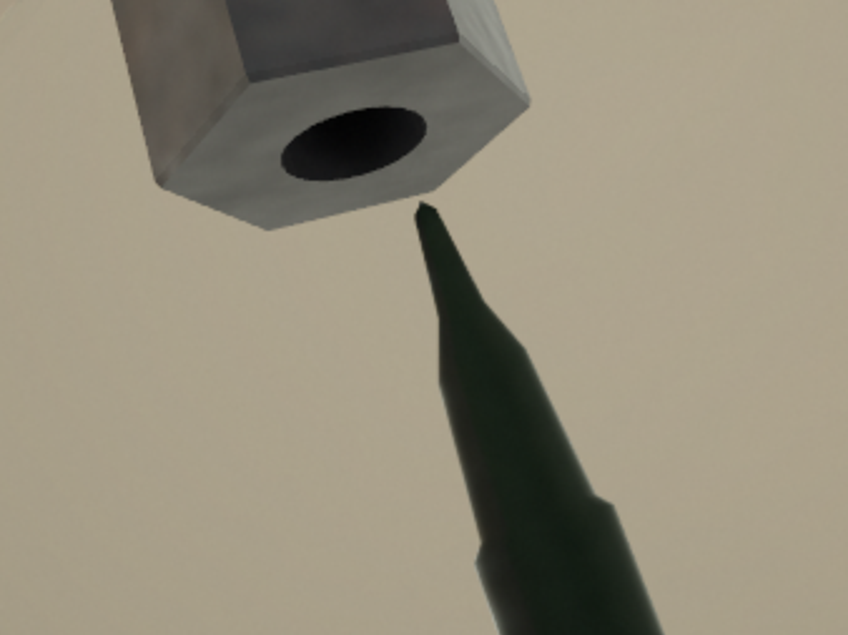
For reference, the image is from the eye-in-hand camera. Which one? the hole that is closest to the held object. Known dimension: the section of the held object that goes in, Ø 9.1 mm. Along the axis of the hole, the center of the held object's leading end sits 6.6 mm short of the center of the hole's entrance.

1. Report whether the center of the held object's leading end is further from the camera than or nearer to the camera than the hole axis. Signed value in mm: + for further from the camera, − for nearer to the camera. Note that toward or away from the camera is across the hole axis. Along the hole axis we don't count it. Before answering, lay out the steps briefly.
Leading end at [420, 200], hole at [355, 145]
Gap along the axis ≈ 6.6 mm
Pushed straight in, it lands at [393, 115]
Its miss has a component of 17.8 px nearer to the camera
Scale that way ≈ 6.46 px/mm
Offset = 17.8 / 6.46 = 2.8 mm
Answer: -2.8
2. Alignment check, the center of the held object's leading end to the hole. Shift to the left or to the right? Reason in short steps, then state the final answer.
Leading end at [420, 200], hole at [355, 145]
Gap along the axis ≈ 6.6 mm
Pushed straight in, it lands at [393, 115]
Its miss has a component of 45.1 px to the right
Scale that way ≈ 14.8 px/mm
Offset = 45.1 / 14.8 = 3.0 mm
Answer: left
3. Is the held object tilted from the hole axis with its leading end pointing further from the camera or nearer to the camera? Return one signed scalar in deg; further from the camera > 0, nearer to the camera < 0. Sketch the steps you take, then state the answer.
If it were straight, the held object would be seen about 67° from end-on
It's seen about 71° from end-on
Its rear end leans 71 - 67 = 4° further from the camera, so its leading end points nearer to the camera
Answer: -4
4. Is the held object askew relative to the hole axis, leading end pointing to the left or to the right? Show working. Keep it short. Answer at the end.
Leading end at [420, 200]
20 mm back along its center line: [527, 487]
If it were straight, that would be at [515, 490]
The difference has a component of 13.1 px to the right
At about 16.61 px/mm, that's 13.1 / 16.61 = 0.8 mm
Its rear end leans asin(0.8 / 20) = 2° that way, so its leading end points to the left
Answer: left
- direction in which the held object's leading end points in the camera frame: [-0.38, -0.88, 0.28]
